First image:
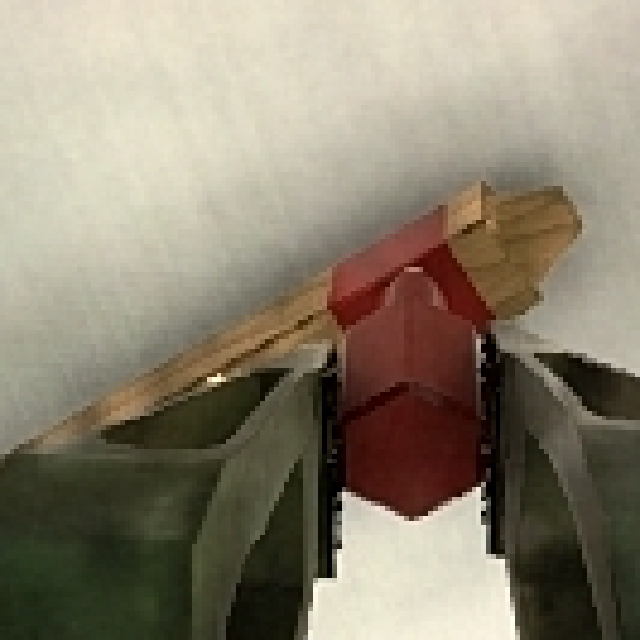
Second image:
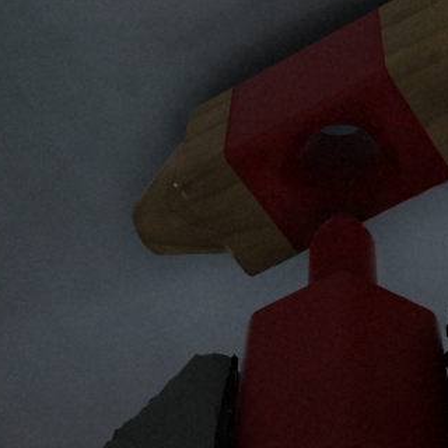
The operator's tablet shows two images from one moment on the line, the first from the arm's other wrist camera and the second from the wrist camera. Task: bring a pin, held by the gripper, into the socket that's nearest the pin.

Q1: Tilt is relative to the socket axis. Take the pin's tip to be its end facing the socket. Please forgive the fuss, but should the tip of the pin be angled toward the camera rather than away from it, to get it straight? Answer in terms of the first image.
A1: No
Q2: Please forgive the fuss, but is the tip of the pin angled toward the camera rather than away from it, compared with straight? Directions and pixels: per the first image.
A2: Yes
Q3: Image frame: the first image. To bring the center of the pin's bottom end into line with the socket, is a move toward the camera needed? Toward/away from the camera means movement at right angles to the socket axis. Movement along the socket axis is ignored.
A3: No
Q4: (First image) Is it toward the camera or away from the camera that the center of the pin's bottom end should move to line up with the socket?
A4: Away
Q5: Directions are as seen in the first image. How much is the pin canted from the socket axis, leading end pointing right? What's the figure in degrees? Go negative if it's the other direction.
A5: -1
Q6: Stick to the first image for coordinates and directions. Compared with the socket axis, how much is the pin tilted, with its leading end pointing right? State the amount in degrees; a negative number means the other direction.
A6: -1
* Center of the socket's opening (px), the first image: (414, 318)
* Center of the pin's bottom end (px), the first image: (412, 276)
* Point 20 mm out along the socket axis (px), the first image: (411, 383)
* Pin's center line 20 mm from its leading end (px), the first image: (411, 348)
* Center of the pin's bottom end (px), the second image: (342, 222)
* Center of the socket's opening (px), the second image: (341, 168)
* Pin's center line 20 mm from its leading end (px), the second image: (343, 338)
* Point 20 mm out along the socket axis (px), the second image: (345, 291)
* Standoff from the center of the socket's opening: 0.5 mm
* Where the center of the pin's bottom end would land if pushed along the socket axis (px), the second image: (342, 220)
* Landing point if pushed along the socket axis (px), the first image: (412, 274)
